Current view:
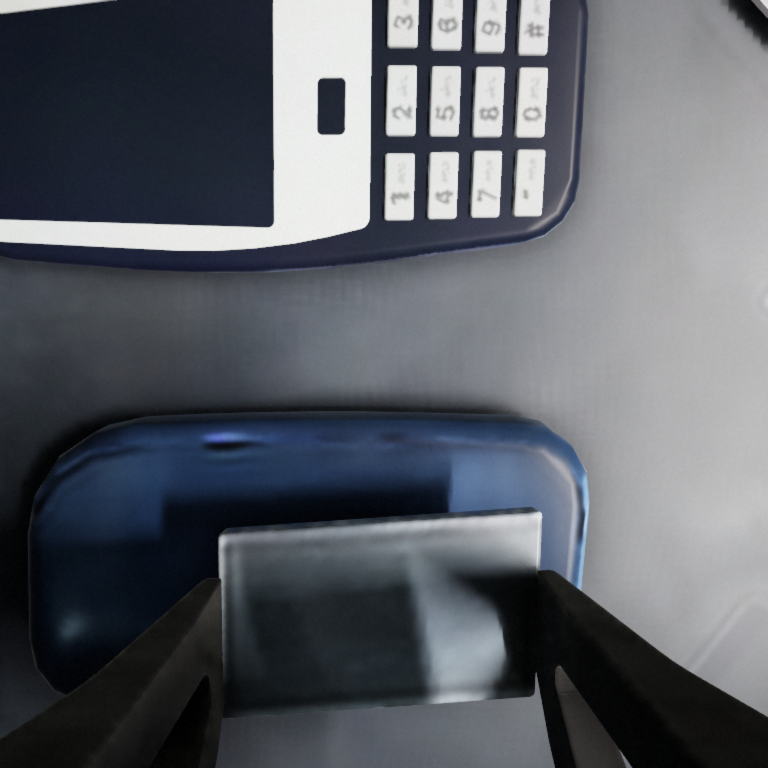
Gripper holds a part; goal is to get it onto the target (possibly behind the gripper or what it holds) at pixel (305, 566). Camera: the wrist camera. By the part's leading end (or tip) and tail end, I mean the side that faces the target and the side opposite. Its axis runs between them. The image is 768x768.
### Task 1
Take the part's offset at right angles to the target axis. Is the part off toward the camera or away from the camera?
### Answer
toward the camera
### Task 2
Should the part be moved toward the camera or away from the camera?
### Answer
away from the camera
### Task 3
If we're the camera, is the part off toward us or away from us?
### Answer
toward us
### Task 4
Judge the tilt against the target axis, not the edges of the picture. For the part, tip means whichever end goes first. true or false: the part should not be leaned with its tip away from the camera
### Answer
true
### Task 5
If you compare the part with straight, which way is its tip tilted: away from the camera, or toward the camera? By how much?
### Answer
Away from the camera, 10 degrees
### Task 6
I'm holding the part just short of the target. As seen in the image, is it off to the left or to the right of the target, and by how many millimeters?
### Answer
To the right, 14.6 mm
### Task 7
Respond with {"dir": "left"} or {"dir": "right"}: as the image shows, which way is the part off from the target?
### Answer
{"dir": "right"}
